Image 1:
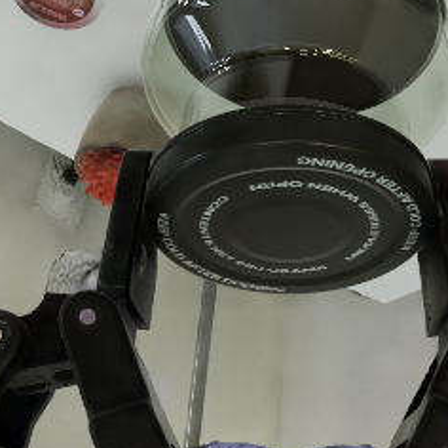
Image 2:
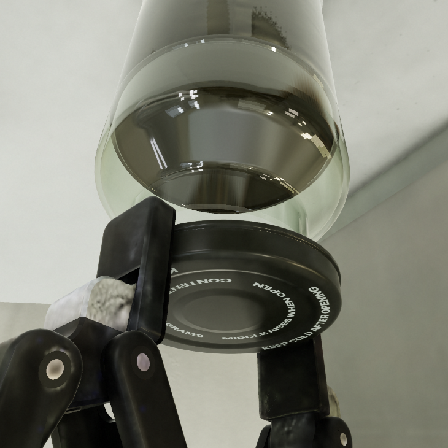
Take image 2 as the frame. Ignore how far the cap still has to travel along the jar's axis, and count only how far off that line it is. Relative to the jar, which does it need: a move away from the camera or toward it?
away

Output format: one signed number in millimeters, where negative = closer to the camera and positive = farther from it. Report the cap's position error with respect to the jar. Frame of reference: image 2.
-3.6

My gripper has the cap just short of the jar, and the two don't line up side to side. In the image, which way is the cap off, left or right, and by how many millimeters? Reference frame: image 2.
Right, 3.4 mm

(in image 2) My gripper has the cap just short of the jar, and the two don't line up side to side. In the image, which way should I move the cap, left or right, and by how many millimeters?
Left, 3.4 mm

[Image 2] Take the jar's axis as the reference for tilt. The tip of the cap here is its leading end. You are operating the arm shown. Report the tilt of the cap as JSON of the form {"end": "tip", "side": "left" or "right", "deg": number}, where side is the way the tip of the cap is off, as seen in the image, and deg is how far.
{"end": "tip", "side": "left", "deg": 2.1}

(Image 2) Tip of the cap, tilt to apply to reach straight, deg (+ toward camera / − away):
-2.6°

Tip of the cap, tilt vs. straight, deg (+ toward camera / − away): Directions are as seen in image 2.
2.6°
